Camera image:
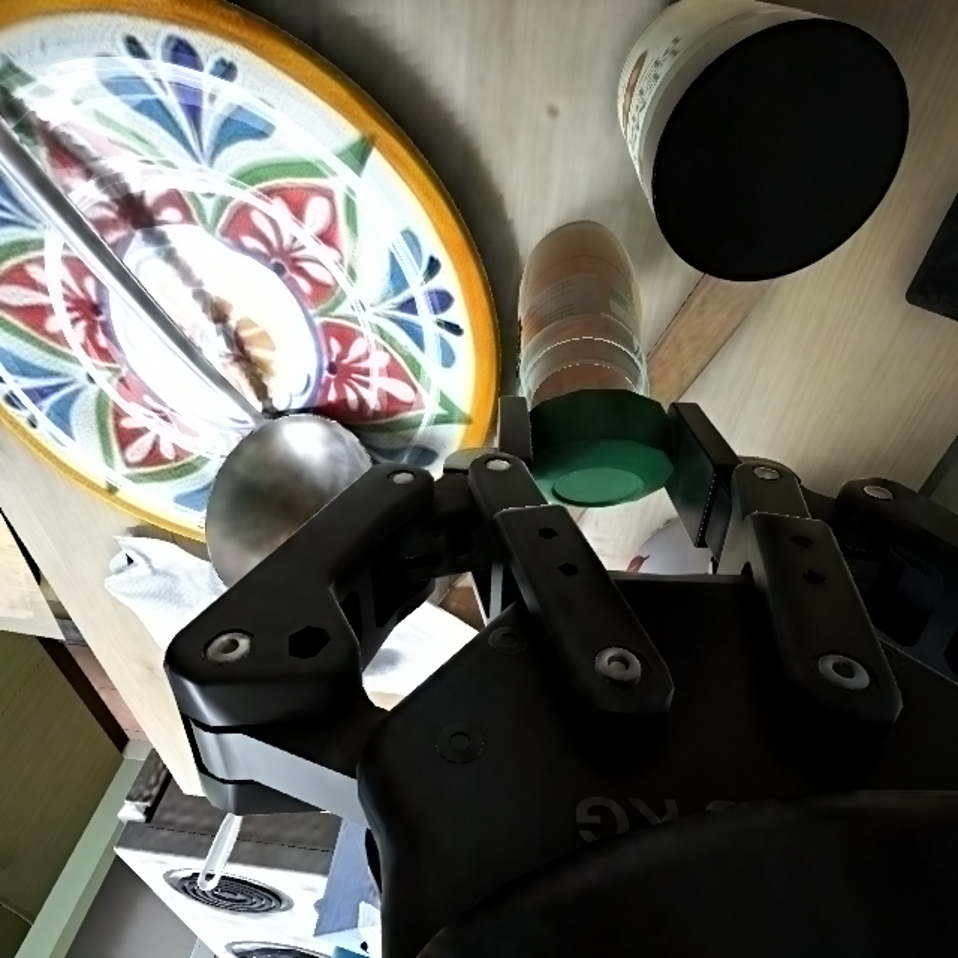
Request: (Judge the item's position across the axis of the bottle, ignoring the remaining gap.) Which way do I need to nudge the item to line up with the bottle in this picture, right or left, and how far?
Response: Left, 2 mm
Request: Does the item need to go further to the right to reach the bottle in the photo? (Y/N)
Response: N
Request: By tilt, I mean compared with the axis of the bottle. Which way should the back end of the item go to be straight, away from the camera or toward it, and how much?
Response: Toward the camera, 24 degrees.
